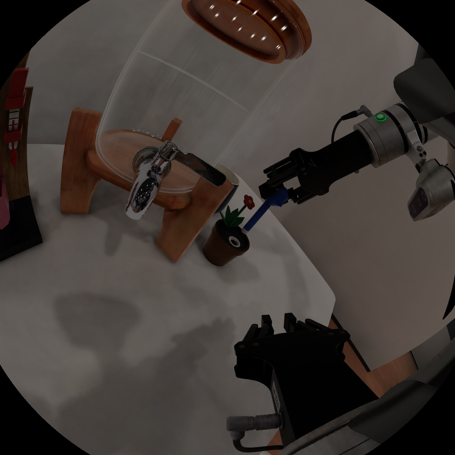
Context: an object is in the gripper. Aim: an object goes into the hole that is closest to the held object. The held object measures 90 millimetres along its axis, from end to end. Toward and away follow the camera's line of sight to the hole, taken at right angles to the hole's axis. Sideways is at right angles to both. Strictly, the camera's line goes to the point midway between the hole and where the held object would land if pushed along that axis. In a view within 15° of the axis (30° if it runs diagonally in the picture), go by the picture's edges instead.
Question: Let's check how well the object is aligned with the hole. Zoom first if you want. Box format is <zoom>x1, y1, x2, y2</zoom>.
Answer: <zoom>180, 180, 280, 280</zoom>
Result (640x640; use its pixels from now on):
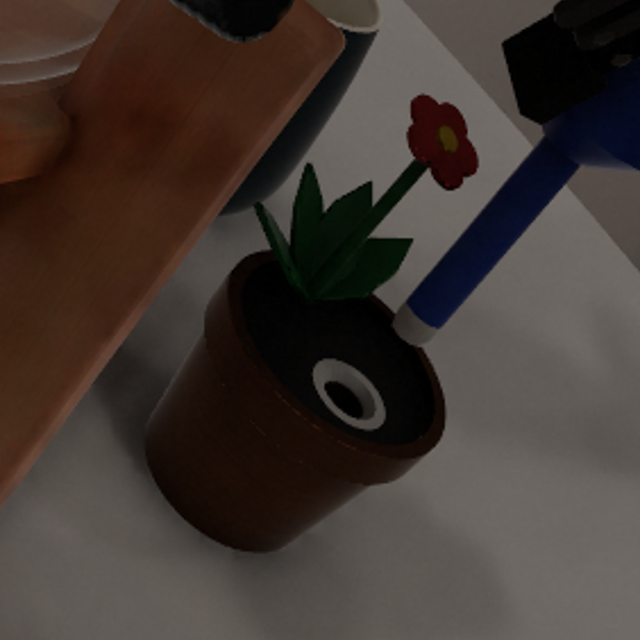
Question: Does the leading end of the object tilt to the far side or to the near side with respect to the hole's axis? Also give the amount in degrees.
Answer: Near side, 6°
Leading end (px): (406, 333)
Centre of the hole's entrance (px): (349, 393)
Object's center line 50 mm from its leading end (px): (541, 174)
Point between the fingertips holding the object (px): (578, 105)
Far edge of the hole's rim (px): (360, 382)
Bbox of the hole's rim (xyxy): [324, 370, 374, 418]
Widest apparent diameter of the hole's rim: 62 px
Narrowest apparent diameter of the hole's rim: 33 px
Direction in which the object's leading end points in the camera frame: [-0.57, 0.71, 0.41]
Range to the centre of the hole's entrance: 28.7 cm
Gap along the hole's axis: 23.0 mm
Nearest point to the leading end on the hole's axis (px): (406, 334)
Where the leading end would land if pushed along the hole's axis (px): (348, 393)
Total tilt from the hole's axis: 7°
